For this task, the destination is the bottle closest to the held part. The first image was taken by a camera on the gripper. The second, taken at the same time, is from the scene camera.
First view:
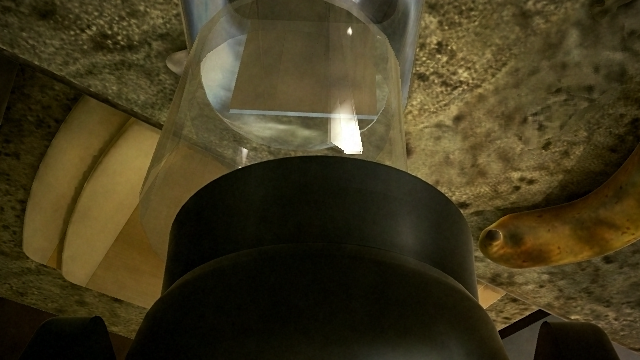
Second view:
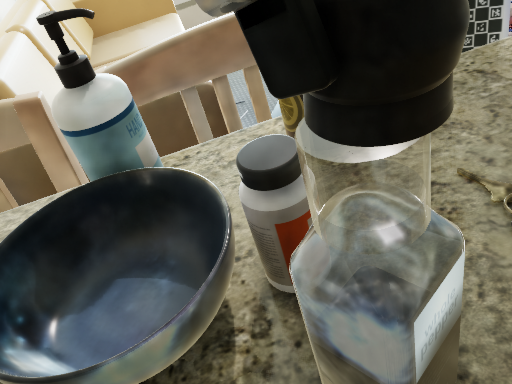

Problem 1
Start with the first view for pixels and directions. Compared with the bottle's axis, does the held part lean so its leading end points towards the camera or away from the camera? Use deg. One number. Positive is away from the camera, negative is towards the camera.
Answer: -1
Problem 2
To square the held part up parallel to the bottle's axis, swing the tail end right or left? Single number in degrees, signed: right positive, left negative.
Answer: -2
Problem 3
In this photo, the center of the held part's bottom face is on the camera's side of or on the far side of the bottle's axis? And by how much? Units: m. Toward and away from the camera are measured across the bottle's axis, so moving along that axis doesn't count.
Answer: far side, 0.0011 m
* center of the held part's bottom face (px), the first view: x=320, y=259
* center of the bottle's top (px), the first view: x=274, y=239
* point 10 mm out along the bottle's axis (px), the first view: x=267, y=292
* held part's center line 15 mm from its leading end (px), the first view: x=318, y=346
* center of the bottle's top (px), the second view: x=359, y=123
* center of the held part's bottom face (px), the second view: x=375, y=107
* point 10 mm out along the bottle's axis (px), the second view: x=356, y=96
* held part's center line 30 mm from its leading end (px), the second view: x=371, y=16
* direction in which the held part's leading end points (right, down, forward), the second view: [0.20, 0.77, 0.61]
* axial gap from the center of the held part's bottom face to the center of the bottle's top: 0.0023 m
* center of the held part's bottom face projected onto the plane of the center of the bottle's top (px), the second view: x=376, y=113
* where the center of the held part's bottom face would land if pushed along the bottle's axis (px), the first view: x=321, y=247
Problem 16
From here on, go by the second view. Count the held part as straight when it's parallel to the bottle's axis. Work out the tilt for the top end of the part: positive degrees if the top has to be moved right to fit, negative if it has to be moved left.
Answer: -2°
